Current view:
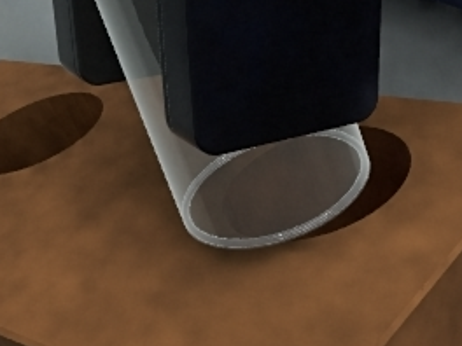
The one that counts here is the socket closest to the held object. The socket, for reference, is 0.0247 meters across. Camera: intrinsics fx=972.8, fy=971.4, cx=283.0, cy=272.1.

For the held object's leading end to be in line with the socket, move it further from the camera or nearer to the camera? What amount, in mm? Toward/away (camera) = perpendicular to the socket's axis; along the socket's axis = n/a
further, 2.1 mm
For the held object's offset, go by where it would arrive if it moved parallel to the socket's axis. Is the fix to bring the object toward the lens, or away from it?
Away from the lens, 2.1 mm.
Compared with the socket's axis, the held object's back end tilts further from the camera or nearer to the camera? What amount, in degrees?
nearer, 1°
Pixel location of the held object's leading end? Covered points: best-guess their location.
[275, 187]
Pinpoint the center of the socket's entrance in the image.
[314, 179]
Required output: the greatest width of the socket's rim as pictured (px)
196 px
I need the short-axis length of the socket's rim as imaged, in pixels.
102 px
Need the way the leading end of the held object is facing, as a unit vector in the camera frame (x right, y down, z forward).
[0.29, 0.76, 0.59]
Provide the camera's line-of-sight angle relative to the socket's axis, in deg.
59°
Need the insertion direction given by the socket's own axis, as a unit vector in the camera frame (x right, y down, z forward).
[0.30, 0.76, 0.58]
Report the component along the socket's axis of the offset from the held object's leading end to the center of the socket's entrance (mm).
2.2 mm
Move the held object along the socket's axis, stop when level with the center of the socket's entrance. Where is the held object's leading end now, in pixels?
[280, 201]
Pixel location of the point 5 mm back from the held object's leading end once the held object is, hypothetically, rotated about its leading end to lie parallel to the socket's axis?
[262, 153]
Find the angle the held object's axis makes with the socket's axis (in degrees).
1°
